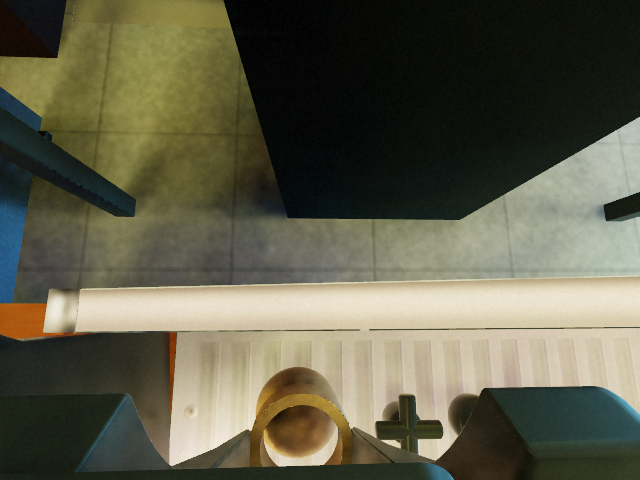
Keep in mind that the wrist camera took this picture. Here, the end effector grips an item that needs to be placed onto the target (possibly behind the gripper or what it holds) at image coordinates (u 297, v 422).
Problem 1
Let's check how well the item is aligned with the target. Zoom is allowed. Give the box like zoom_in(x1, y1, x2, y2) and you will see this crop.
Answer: zoom_in(220, 320, 380, 480)
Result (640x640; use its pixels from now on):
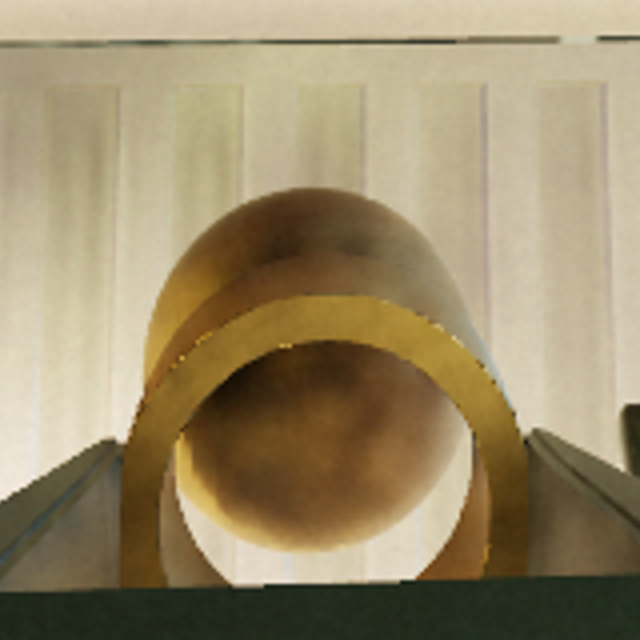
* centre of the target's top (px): (308, 411)
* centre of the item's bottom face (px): (324, 452)
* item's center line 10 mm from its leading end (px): (325, 491)
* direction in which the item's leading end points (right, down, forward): [-0.06, 0.14, 0.99]
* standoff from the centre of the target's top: 2.5 mm
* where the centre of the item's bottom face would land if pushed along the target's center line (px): (324, 445)
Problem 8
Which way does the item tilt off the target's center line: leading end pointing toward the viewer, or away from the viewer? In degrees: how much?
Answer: 3.2 deg toward
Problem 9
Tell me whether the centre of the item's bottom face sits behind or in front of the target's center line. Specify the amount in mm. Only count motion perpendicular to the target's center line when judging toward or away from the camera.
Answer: 3.4 mm behind
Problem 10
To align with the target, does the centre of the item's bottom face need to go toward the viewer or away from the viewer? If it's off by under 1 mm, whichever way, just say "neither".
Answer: toward
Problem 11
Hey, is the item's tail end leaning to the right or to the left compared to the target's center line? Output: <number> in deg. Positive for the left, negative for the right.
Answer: -0.2
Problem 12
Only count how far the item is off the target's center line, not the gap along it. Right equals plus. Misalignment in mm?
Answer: 1.7 mm
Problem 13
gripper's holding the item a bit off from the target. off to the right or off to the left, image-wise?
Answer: to the right
